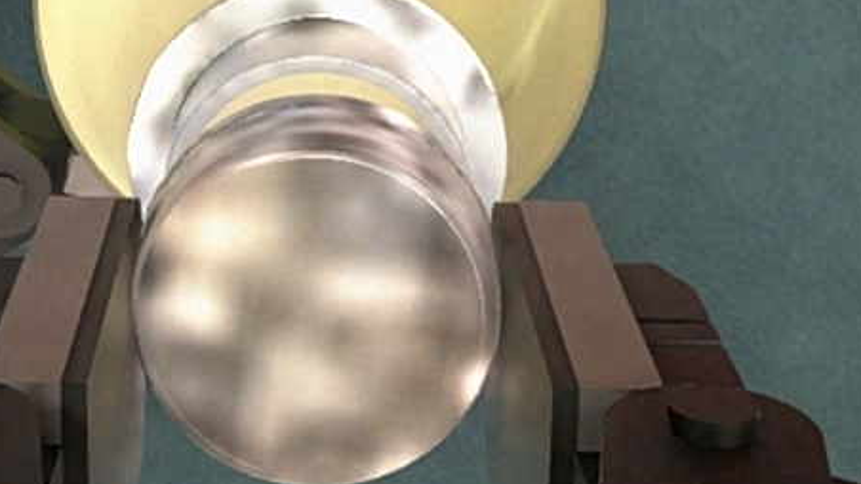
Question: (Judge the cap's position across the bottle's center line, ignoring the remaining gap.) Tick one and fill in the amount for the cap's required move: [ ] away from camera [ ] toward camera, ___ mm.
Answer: Toward camera, 3.8 mm
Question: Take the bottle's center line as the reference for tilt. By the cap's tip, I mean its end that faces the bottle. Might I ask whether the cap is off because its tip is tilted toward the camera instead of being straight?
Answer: No
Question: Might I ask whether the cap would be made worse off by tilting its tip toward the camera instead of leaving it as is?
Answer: No
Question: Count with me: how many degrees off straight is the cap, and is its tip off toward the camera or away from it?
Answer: 4.4 degrees, away from the camera.
